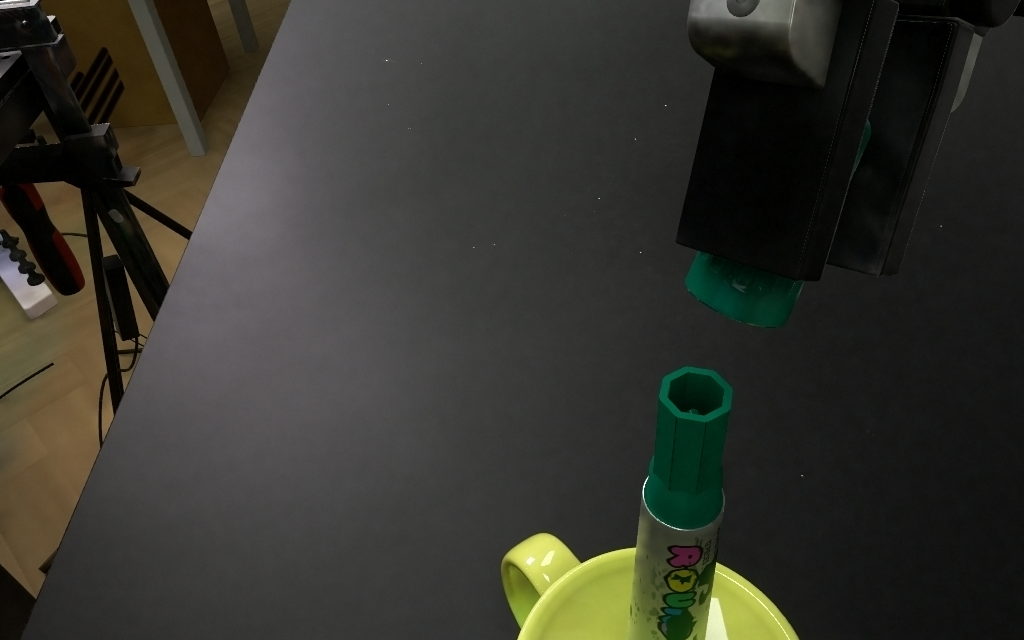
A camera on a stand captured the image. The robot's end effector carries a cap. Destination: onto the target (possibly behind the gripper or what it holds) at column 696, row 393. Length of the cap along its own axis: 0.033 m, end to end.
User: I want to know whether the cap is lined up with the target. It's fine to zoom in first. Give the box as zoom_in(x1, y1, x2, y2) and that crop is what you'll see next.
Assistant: zoom_in(610, 200, 860, 450)
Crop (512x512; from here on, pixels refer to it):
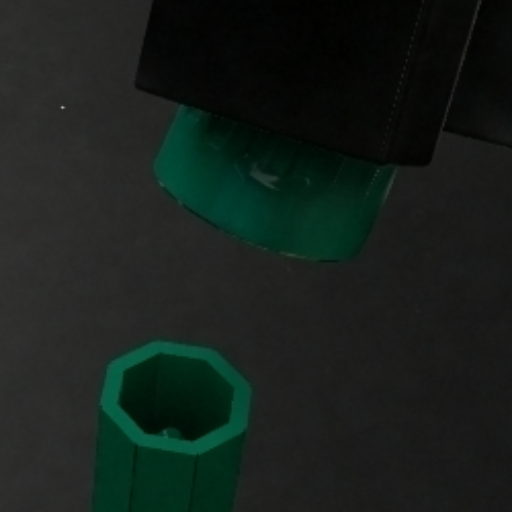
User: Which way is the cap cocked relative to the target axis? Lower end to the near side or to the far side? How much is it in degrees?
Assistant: near side, 22°
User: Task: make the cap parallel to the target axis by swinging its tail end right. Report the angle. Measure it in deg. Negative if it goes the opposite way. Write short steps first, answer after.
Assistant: Lower end at (255, 207)
10 mm back along its center line: (308, 93)
If it were straight, that would be at (270, 108)
The difference has a component of 36.6 px right
At about 13.81 px/mm, that's 36.6 / 13.81 = 2.7 mm
Its tail end leans asin(2.7 / 10) = 16° that way, so its lower end points left
Answer: -16
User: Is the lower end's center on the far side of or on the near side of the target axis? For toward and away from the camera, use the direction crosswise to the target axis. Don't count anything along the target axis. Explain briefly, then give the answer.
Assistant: Lower end at (255, 207), target at (176, 396)
Gap along the axis ≈ 18.5 mm
Pushed straight on, it lands at (230, 366)
Its miss has a component of 37.8 px to the far side
Scale that way ≈ 8.61 px/mm
Offset = 37.8 / 8.61 = 4.4 mm
Answer: far side
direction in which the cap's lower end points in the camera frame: [-0.29, 0.86, 0.43]
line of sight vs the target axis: 42°
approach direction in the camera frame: [0.08, 0.72, 0.69]
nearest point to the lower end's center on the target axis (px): (196, 238)
